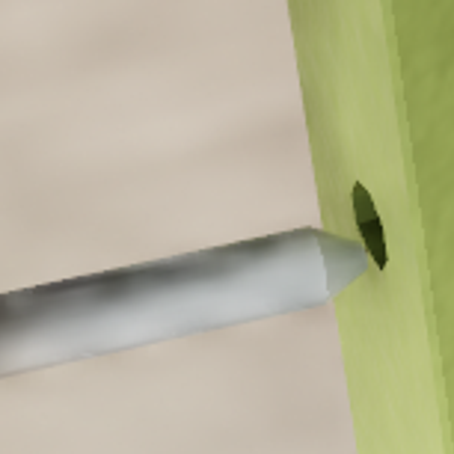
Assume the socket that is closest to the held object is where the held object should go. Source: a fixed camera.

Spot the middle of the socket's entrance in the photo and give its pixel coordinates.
(369, 225)
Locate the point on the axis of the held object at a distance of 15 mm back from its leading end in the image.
(137, 305)
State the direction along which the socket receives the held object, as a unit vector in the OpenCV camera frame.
[0.95, -0.28, 0.16]
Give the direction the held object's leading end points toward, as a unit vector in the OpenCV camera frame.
[0.97, -0.21, 0.10]
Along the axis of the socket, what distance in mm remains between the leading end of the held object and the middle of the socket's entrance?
1.3 mm
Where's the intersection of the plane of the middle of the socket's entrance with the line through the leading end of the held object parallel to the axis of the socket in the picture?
(382, 249)
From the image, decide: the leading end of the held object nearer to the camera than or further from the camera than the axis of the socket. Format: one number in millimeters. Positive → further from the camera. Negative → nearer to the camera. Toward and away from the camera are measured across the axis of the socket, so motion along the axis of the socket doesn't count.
-1.3
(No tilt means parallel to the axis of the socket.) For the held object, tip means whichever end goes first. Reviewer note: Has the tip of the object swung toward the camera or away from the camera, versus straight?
The tip has swung 3.1° toward the camera.
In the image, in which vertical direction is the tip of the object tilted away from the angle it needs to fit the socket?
Down
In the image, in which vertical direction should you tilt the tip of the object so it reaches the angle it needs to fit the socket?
Up
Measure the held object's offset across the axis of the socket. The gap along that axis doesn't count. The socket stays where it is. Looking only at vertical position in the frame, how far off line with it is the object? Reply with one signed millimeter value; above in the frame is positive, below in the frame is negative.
-1.7 mm
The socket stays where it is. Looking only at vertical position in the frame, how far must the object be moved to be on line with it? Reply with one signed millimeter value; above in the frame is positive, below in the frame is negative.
+1.7 mm
